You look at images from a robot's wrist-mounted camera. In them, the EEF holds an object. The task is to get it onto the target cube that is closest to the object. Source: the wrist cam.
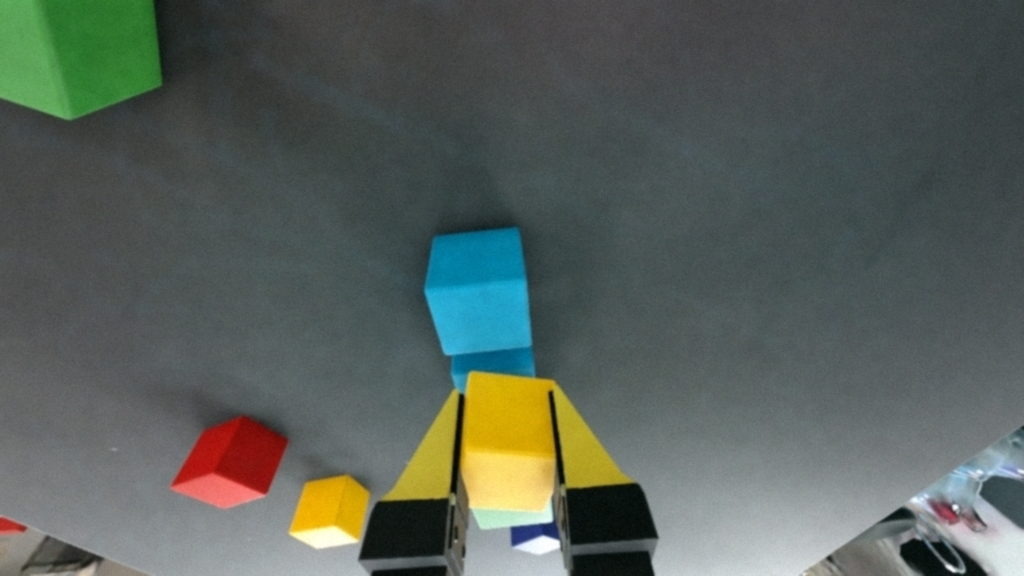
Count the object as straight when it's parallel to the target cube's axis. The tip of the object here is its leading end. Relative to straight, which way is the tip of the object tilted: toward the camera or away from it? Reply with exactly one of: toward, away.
away
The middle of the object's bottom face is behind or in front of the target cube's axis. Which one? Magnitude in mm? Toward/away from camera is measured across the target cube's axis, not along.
4.1 mm in front
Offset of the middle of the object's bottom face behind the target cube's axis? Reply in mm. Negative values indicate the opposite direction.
-4.1
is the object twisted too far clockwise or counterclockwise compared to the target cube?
clockwise
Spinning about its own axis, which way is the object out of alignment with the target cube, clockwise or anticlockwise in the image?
It's out clockwise.
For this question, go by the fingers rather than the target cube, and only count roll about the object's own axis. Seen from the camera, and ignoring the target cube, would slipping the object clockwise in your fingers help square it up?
No
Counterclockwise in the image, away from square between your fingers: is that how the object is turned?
No
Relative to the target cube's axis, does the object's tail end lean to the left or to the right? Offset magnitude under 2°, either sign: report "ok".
ok
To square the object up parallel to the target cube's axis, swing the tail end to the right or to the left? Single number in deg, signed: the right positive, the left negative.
1
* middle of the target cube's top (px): (497, 393)
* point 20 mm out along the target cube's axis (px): (498, 443)
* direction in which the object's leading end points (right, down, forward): [-0.05, -0.54, 0.84]
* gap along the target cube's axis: 7.3 mm
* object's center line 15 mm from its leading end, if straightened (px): (507, 443)
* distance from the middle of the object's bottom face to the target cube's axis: 5.0 mm
